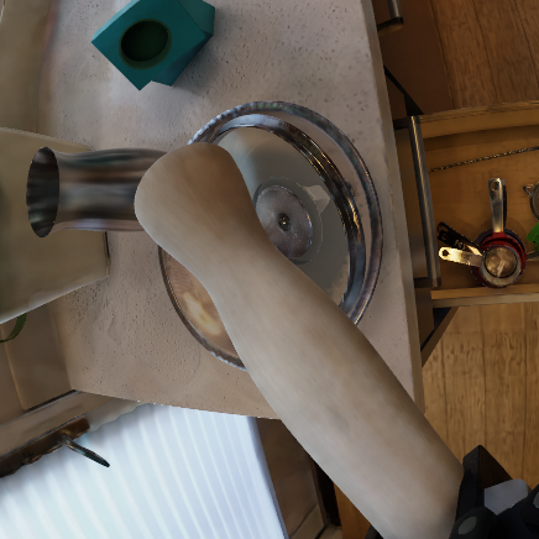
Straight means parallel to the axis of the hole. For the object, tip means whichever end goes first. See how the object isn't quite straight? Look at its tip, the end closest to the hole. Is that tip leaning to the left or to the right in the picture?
Left
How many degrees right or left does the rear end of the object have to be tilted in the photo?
11° left.
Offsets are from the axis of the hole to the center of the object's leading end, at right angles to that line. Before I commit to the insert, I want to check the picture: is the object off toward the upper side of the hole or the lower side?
It's off toward the lower side in the picture.
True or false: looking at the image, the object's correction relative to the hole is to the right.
False
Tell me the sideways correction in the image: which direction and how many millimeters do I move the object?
Left, 2.5 mm
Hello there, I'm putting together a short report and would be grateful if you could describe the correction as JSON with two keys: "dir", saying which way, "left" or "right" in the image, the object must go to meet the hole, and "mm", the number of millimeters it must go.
{"dir": "left", "mm": 2.5}
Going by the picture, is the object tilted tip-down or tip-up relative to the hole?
tip-up
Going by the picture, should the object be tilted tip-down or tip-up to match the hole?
tip-down
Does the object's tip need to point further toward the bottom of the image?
Yes
